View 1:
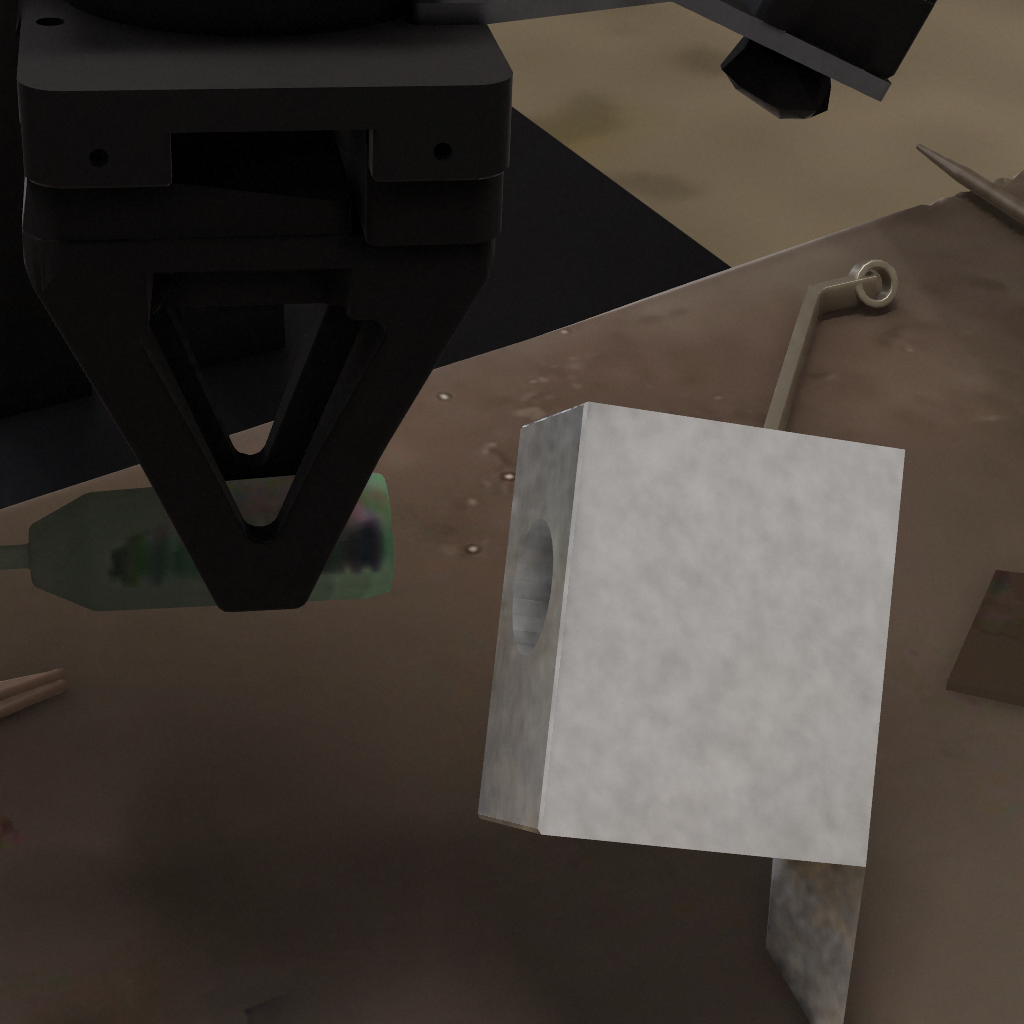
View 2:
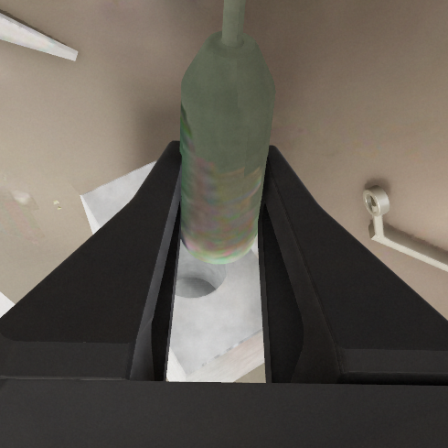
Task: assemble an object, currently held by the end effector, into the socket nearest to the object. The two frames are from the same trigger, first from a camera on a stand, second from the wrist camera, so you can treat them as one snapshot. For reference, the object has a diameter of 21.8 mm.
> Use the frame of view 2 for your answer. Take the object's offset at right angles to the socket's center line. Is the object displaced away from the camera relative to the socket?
No
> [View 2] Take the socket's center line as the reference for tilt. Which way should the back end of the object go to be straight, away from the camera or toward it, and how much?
Toward the camera, 13 degrees.
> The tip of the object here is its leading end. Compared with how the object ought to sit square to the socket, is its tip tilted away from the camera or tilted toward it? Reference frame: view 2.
Toward it
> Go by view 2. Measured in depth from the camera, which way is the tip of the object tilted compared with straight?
Toward the camera
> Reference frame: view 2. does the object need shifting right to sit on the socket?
no
